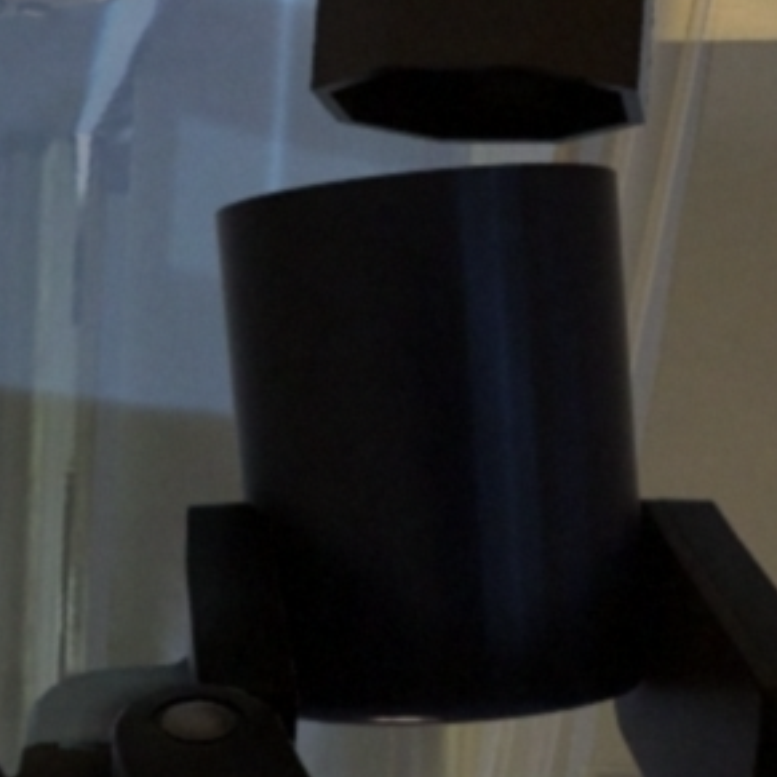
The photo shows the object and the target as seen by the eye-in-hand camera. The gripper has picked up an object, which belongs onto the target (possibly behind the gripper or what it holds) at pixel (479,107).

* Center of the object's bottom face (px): [412, 194]
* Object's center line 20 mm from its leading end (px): [431, 424]
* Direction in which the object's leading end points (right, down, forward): [-0.09, -0.99, -0.05]
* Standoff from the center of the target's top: 7.0 mm
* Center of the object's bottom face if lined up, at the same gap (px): [473, 190]
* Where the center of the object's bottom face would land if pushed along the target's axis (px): [418, 113]
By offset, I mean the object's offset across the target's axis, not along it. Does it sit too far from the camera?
Yes.
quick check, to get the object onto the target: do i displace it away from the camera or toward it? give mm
toward the camera, 3.0 mm
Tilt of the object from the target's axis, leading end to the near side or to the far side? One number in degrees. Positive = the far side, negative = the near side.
-5.1
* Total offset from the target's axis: 6.0 mm
